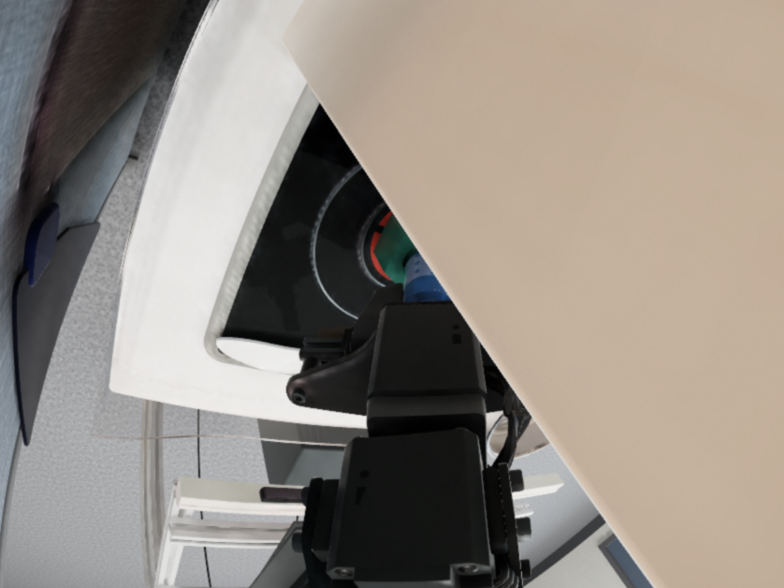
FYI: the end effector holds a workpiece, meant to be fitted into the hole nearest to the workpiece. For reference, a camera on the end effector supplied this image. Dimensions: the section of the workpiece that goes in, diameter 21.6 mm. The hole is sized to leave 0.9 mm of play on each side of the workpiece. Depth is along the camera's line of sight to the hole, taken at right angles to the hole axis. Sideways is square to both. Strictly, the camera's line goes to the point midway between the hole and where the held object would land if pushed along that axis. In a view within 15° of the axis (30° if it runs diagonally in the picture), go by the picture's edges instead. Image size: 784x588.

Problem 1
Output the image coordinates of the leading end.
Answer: (428, 268)

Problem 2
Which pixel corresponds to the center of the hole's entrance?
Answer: (425, 262)

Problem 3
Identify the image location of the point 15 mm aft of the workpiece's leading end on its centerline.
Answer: (428, 288)

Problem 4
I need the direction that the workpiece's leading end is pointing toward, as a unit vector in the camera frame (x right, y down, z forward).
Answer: [-0.04, -0.56, 0.83]

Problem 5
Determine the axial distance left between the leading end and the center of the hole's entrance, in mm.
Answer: 5

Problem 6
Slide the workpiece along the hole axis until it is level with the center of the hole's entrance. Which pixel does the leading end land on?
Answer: (425, 262)

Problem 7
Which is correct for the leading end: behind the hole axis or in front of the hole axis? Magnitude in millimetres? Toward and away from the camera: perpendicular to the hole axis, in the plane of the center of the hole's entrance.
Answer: 0 mm

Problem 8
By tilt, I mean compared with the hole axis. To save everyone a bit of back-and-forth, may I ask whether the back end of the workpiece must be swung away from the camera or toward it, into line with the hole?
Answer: Away
